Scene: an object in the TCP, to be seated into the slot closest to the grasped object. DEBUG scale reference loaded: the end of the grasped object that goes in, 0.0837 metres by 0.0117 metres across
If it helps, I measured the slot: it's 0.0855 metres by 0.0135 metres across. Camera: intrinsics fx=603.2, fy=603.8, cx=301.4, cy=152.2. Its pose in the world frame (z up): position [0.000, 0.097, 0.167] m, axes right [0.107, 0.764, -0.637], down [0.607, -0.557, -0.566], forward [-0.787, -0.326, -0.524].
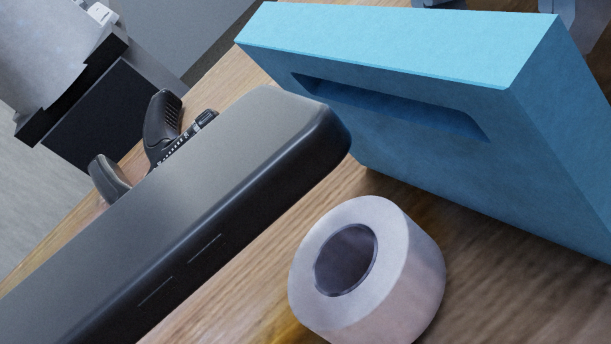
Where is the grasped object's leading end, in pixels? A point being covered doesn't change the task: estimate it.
[303, 104]
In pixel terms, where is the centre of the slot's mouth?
[372, 101]
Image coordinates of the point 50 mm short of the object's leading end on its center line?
[171, 216]
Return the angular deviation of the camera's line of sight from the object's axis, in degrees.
81.1 degrees
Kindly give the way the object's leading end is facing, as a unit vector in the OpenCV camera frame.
[0.75, -0.65, 0.10]
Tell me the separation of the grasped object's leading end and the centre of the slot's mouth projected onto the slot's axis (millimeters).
14 mm
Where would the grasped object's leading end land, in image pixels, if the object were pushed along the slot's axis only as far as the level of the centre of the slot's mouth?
[330, 67]
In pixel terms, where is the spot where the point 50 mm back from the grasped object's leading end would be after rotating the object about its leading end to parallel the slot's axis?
[199, 243]
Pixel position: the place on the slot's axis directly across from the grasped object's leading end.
[346, 138]
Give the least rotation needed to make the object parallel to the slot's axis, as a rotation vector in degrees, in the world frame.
[8, 5, 9]
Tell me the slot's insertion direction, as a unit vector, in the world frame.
[-0.54, 0.84, 0.00]
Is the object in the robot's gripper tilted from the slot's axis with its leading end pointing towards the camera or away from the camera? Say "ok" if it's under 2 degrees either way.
Towards
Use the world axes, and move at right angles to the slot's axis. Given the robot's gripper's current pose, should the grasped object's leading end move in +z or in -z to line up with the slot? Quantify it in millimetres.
-z, 15 mm
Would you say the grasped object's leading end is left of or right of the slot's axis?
Left
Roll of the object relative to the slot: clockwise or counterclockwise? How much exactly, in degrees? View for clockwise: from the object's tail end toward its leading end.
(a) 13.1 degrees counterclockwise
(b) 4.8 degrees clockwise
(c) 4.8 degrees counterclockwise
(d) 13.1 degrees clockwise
a
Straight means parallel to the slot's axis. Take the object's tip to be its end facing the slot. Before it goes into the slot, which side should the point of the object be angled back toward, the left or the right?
It should be angled back toward the left.
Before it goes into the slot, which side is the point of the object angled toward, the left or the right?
It's angled toward the right.
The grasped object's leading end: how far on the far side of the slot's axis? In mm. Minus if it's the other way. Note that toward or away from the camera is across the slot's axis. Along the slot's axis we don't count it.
-3
